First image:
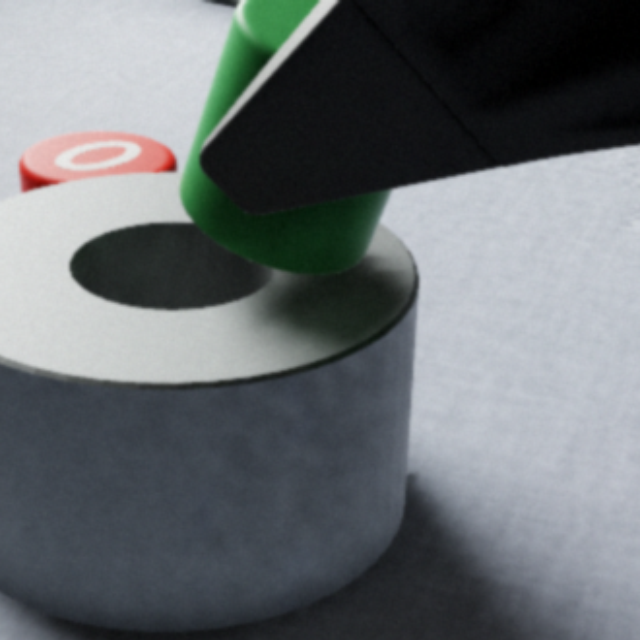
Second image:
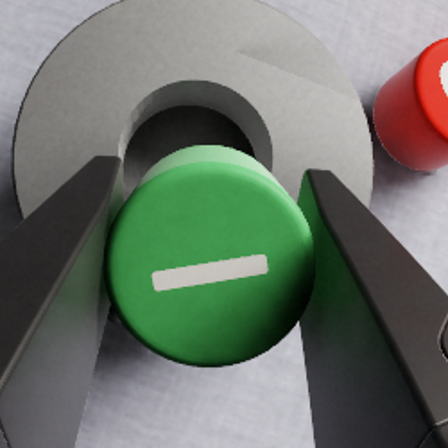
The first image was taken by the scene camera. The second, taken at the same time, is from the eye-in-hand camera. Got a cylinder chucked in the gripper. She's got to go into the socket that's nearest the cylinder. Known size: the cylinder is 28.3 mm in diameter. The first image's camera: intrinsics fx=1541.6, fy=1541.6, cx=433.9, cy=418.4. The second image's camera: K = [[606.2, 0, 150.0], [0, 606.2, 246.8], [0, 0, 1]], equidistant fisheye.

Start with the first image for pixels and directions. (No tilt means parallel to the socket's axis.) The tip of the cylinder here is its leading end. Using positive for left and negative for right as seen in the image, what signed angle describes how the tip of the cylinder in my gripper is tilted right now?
17°
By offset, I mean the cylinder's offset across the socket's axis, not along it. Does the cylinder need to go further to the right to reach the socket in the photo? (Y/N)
N
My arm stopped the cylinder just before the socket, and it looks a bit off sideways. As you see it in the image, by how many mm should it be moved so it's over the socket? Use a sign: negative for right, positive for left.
+14 mm
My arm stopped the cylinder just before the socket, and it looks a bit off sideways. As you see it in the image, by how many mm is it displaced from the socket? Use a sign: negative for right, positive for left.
-14 mm
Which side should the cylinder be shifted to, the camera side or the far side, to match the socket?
The camera side, 1 mm.
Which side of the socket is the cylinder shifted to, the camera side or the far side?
The far side, 1 mm.
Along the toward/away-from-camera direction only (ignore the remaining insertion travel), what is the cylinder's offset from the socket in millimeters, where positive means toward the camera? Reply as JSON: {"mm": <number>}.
{"mm": -1}
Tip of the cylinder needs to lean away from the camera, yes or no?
No
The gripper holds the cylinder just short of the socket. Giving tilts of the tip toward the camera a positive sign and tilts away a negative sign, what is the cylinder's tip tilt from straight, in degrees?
-6°
